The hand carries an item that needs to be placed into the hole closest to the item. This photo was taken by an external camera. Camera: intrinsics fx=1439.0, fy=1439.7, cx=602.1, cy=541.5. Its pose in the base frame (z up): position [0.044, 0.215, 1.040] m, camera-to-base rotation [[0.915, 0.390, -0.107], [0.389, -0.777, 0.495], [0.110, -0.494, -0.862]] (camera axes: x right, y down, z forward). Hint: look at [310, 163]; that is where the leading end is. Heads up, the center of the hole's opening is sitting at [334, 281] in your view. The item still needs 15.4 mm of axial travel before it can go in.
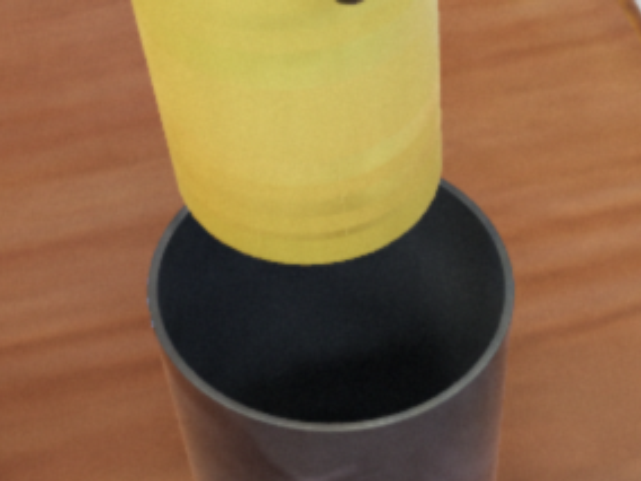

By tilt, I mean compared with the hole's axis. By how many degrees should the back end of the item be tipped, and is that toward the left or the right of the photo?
2°, toward the right.
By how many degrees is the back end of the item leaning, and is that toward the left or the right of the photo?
2°, toward the left.
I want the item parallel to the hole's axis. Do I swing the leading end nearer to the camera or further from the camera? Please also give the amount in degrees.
1 degree nearer
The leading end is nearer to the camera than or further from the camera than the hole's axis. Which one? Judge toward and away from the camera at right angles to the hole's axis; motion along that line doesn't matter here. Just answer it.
Further
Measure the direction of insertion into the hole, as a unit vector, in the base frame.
[0.00, 0.00, -1.00]
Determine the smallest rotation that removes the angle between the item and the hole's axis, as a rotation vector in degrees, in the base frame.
[-2, 1, 0]
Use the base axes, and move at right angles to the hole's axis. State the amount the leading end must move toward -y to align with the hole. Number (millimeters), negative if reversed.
+2.8
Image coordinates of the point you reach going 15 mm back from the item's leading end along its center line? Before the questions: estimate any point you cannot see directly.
[296, 61]
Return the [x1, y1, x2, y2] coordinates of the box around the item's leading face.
[177, 70, 441, 266]
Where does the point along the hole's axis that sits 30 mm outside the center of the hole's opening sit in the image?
[319, 92]
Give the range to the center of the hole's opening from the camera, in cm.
18.0 cm
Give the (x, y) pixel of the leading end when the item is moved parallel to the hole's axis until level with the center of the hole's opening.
[318, 254]
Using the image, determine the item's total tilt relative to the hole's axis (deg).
2
